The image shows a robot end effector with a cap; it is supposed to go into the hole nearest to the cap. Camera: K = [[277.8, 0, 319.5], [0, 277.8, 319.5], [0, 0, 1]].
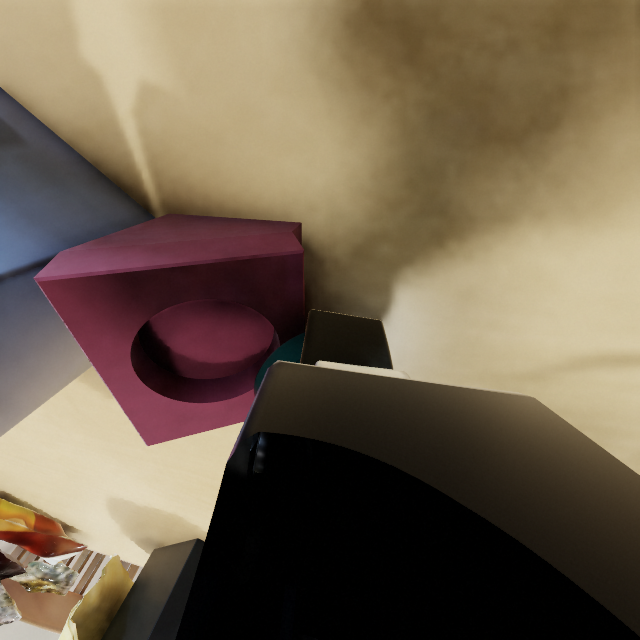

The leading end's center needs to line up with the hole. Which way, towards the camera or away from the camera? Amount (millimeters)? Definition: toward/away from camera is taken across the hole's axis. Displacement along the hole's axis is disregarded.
towards, 11 mm
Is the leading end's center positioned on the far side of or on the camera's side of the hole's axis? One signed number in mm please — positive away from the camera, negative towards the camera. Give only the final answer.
11
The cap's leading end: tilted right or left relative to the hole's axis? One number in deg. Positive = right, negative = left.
-8
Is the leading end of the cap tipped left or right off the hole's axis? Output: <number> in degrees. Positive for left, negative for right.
8
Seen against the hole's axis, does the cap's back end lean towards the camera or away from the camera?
away
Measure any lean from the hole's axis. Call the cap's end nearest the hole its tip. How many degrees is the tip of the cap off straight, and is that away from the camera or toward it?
2°, toward the camera
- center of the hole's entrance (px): (212, 357)
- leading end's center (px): (310, 372)
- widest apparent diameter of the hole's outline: 150 px
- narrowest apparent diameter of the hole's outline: 103 px
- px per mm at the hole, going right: 3.5
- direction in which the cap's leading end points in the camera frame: [-0.43, -0.58, 0.69]
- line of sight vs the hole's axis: 43 degrees
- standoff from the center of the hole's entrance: 6 mm
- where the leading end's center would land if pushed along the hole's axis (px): (305, 360)
